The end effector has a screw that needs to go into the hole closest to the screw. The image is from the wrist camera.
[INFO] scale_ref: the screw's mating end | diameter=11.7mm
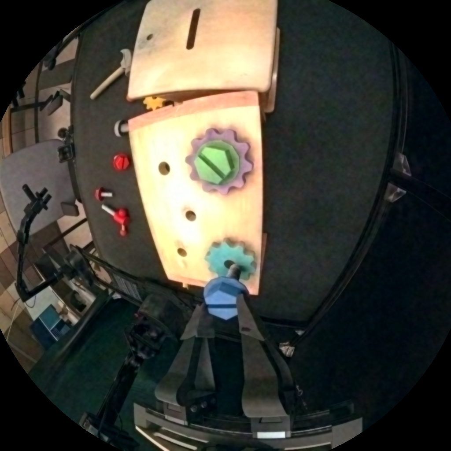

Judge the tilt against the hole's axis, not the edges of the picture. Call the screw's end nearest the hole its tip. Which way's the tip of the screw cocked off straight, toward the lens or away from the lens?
Away

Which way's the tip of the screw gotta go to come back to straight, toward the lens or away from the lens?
Toward

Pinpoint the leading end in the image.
[235, 268]

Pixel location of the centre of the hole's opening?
[229, 264]

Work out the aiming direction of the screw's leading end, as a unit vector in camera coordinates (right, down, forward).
[0.21, -0.22, 0.95]

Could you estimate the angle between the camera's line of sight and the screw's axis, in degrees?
29 degrees

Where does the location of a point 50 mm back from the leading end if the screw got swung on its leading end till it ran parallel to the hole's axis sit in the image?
[221, 310]

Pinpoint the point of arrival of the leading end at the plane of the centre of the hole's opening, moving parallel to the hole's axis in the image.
[235, 266]
